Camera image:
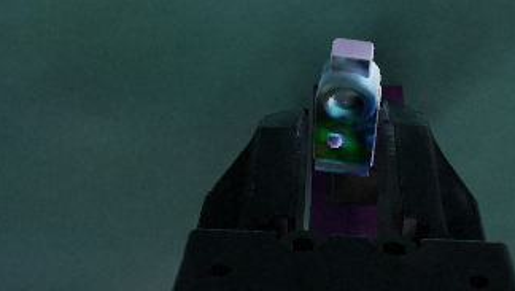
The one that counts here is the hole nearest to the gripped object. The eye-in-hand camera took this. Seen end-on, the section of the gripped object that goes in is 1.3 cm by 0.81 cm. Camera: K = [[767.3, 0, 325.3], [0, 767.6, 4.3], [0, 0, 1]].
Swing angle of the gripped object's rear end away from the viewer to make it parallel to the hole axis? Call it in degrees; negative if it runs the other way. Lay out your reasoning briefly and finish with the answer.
Leading end at (343,159)
30 mm back along its center line: (351,63)
If it were straight, that would be at (348,61)
The difference has a component of 1.3 px toward the viewer
At about 3.55 px/mm, that's 1.3 / 3.55 = 0.4 mm
Its rear end leans asin(0.4 / 30) = 1° that way, so its leading end points away from the viewer
Answer: 1
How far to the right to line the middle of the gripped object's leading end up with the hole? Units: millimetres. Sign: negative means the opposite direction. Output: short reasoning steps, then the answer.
Leading end at (343,159), hole at (362,186)
Gap along the axis ≈ 9.5 mm
Pushed straight in, it lands at (342,185)
Its miss has a component of 20.2 px to the left
Scale that way ≈ 4.36 px/mm
Offset = 20.2 / 4.36 = 4.6 mm
Answer: 4.6
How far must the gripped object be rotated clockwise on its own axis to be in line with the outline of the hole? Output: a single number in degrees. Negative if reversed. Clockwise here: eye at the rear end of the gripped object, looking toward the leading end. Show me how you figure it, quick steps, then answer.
Across its leading end, its midline runs from (315,155) to (371,163)
Matched to the hole, that would run from (315,158) to (371,160)
So it's rolled about 8° clockwise
Answer: -8
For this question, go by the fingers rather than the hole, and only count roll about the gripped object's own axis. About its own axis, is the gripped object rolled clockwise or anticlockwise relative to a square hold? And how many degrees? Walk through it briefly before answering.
Across its leading end, its midline runs from (315,155) to (371,163)
Square in the fingers, that would run from (315,157) to (371,160)
So it's rolled about 6° clockwise
Answer: 6° clockwise
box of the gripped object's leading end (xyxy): [312, 141, 373, 177]
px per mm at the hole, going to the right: 4.4
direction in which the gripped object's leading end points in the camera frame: [-0.04, 0.76, 0.65]
